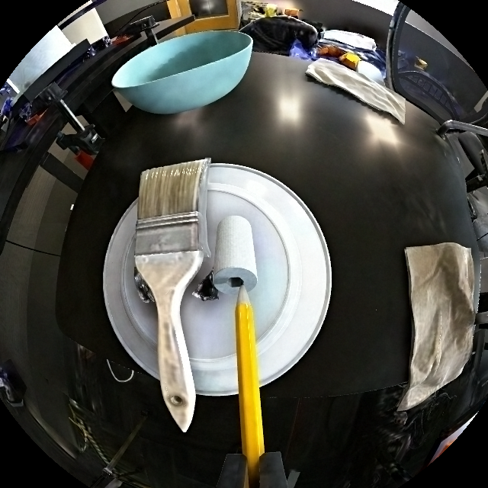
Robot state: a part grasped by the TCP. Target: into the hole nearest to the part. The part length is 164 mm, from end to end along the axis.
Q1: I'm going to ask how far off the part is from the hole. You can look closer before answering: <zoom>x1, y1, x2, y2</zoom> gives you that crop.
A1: <zoom>180, 240, 280, 340</zoom>
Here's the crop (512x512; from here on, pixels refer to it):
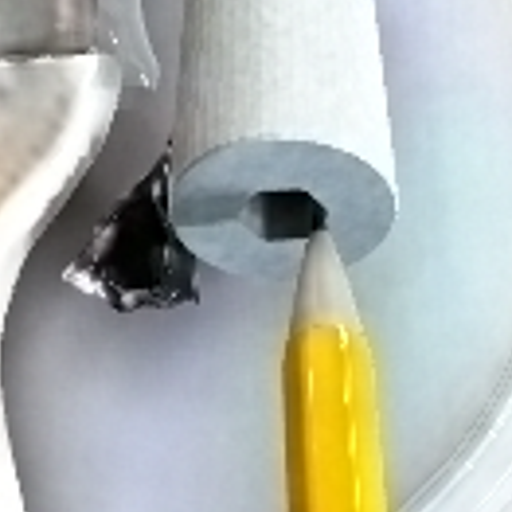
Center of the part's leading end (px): (317, 210)
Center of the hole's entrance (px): (282, 215)
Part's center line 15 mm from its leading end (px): (326, 358)
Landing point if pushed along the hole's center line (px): (317, 203)
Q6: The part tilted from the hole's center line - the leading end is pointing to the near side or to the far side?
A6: Near side
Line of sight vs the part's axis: 57.0 degrees
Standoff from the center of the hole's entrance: 1 mm
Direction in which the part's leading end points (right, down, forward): [-0.06, -0.72, 0.69]
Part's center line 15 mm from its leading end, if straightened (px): (324, 350)
